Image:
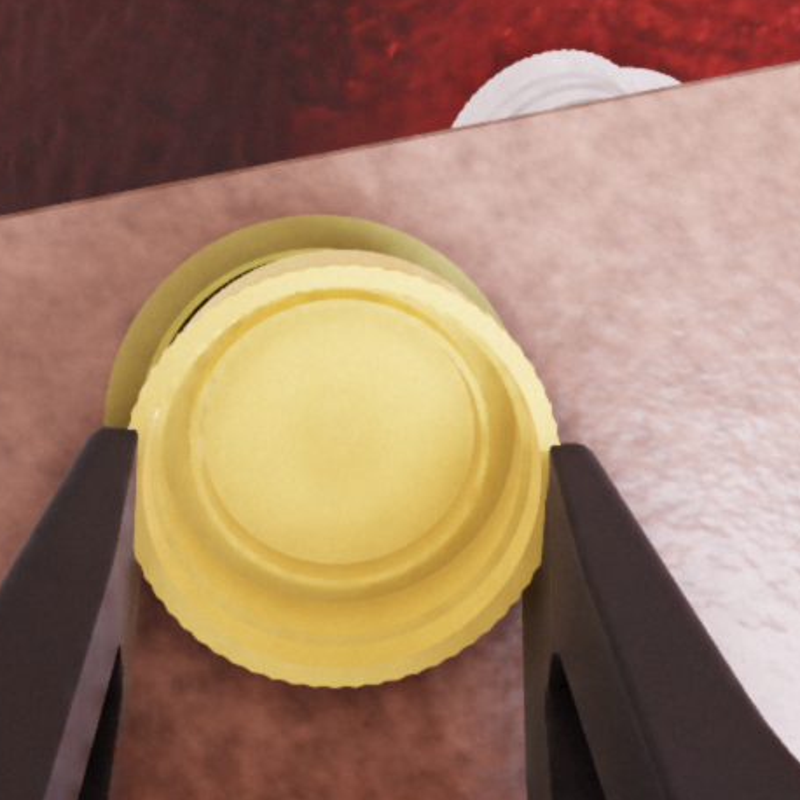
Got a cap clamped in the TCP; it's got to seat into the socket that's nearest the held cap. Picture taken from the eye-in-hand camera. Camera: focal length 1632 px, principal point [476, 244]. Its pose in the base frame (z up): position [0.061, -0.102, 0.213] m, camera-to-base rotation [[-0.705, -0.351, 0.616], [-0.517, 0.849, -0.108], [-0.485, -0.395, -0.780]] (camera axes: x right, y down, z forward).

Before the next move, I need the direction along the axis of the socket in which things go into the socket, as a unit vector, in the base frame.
[0.64, 0.00, -0.77]

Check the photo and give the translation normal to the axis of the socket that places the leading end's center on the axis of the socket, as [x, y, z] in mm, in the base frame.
[1.2, 1.2, 1.0]

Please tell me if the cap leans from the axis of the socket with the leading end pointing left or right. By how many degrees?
2° left

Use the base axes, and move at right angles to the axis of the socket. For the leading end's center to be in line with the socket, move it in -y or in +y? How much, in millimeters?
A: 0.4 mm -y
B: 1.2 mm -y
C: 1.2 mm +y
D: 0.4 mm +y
C

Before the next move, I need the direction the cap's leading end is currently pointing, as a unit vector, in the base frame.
[0.74, -0.20, -0.64]

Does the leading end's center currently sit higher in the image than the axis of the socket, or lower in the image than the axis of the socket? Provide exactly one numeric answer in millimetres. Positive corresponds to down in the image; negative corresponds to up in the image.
-0.2

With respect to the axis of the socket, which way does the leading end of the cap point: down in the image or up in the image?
up

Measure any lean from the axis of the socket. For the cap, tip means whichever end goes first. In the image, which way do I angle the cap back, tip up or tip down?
Tip down

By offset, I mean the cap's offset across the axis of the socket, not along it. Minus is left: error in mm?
2.0 mm

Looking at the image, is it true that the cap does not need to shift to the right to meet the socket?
Yes
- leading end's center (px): [339, 430]
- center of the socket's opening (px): [318, 425]
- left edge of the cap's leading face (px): [150, 432]
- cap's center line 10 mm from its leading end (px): [343, 468]
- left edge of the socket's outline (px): [138, 425]
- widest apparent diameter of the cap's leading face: 374 px
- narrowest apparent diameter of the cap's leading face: 356 px
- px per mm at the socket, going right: 11.0
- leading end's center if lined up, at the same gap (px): [314, 432]
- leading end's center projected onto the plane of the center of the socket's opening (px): [340, 423]
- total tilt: 15°
